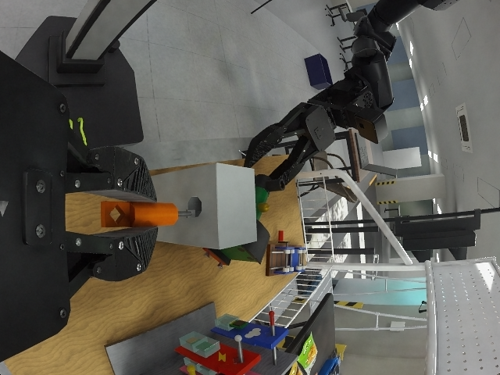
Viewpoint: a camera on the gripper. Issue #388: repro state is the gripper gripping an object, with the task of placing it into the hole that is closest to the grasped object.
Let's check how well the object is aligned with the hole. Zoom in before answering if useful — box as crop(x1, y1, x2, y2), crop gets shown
crop(120, 170, 230, 280)
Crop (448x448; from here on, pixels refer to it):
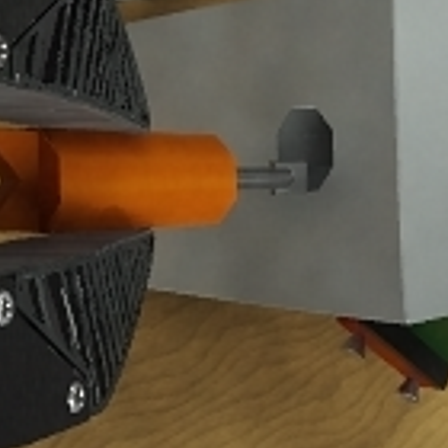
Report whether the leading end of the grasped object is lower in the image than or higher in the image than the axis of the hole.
Lower
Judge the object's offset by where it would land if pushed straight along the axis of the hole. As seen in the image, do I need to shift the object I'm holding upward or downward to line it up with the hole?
upward
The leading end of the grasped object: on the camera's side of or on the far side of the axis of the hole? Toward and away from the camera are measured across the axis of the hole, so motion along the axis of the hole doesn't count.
Camera's side
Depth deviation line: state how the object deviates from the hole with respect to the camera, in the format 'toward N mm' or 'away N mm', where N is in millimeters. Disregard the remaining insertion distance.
toward 2 mm
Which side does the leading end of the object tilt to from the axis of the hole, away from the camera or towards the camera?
Away
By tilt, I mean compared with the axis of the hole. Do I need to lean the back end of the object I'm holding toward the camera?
No.
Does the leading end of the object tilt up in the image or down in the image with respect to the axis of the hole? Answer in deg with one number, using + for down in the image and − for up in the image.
1
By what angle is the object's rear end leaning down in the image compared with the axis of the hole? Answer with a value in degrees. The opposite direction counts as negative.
-1
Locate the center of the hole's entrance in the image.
(304, 149)
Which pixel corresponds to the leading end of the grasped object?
(306, 177)
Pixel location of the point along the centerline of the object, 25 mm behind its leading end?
(238, 178)
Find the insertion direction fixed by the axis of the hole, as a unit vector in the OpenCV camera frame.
[0.59, 0.04, 0.81]
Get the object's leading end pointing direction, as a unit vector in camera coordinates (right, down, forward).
[0.43, 0.07, 0.90]
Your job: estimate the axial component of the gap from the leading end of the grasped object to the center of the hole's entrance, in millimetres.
2
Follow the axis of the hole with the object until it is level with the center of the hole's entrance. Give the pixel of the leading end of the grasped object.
(311, 177)
